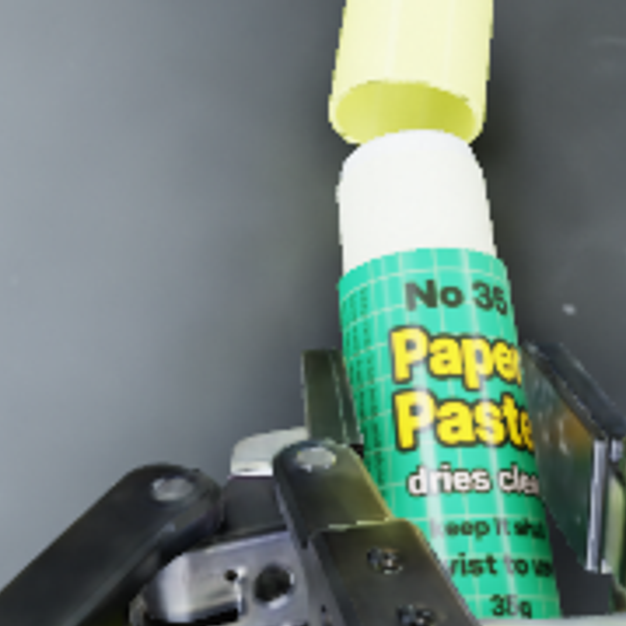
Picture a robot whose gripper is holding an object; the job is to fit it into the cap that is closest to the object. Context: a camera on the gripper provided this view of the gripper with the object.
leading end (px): [406, 163]
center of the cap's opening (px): [404, 120]
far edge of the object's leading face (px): [403, 193]
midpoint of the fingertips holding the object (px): [428, 398]
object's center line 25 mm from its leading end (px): [421, 283]
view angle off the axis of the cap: 59°
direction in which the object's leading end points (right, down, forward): [-0.02, -0.92, 0.39]
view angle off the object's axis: 61°
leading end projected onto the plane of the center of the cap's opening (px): [413, 109]
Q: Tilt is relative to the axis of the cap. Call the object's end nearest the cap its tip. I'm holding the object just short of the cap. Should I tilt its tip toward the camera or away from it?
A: Toward the camera.
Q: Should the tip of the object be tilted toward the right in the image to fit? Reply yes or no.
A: yes
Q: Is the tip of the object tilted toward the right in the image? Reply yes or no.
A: no
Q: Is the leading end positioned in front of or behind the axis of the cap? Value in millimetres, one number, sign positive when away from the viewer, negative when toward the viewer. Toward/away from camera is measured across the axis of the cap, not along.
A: -4.5
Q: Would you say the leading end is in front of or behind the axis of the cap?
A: in front
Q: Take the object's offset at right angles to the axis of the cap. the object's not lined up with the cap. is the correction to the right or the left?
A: to the left
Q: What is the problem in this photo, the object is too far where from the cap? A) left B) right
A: B
